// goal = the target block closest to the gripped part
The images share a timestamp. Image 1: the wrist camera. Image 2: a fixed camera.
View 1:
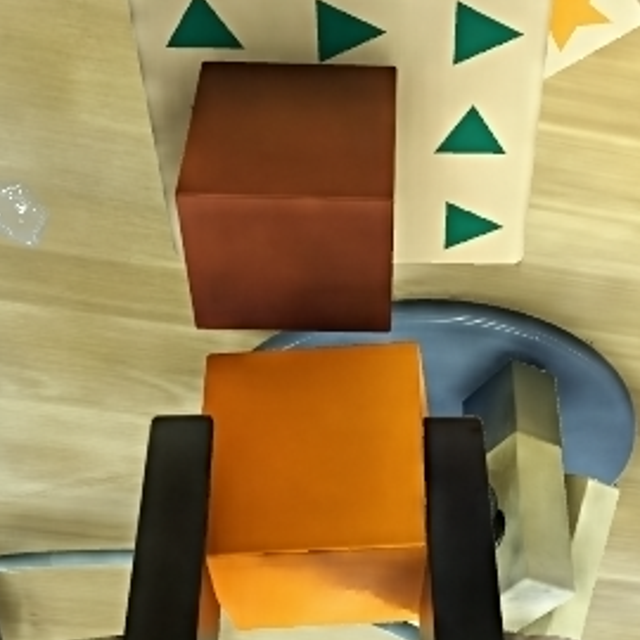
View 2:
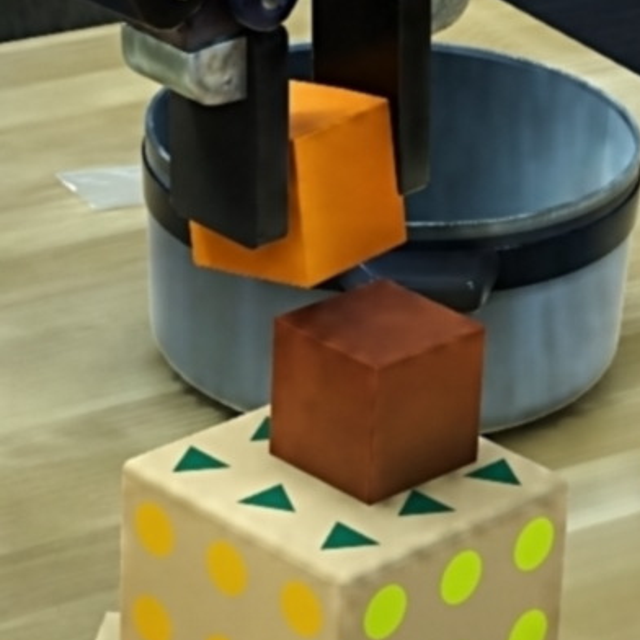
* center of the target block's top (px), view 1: (289, 269)
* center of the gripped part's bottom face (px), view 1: (325, 395)
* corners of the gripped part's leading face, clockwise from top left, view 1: (205, 352), (418, 338), (431, 433), (245, 444)
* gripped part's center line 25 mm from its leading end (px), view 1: (322, 588)
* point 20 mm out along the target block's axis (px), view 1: (275, 402)
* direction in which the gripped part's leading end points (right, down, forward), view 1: [-0.03, -0.82, 0.58]
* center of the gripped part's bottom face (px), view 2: (300, 253)
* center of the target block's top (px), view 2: (380, 320)
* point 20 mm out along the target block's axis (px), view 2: (385, 209)
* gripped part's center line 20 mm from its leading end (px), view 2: (289, 138)
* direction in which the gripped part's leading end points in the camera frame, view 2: [0.07, 0.94, 0.34]
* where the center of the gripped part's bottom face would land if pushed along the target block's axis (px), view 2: (299, 299)
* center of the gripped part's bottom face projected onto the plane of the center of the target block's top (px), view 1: (329, 344)

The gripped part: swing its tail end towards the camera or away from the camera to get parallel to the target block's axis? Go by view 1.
towards

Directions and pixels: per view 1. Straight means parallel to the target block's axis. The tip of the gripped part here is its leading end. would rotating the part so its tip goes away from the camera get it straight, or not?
yes

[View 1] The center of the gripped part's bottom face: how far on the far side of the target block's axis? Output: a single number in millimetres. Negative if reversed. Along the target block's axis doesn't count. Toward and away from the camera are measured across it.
14

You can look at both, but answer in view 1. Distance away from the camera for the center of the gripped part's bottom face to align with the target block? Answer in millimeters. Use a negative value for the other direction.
-14

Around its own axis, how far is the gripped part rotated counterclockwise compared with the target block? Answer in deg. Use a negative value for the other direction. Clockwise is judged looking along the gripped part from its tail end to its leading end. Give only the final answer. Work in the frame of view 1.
6

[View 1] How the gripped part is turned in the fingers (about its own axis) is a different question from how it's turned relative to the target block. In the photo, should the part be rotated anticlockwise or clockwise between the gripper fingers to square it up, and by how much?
It should be rotated 7° clockwise between the fingers.

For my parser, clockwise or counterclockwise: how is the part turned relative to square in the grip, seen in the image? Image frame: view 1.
counterclockwise

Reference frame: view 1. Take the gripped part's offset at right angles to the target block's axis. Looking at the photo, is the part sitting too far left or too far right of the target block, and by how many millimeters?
Too far right, 6 mm

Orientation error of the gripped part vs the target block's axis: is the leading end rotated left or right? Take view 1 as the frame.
left

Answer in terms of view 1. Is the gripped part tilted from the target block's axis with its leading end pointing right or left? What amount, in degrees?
left, 3°

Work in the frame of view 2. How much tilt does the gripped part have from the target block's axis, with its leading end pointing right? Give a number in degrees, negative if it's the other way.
7

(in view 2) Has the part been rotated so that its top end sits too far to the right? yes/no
no

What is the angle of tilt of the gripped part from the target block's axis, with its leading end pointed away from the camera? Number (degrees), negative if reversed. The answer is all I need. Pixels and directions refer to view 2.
-5

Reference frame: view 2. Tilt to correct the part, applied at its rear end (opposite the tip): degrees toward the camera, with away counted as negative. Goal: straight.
5°
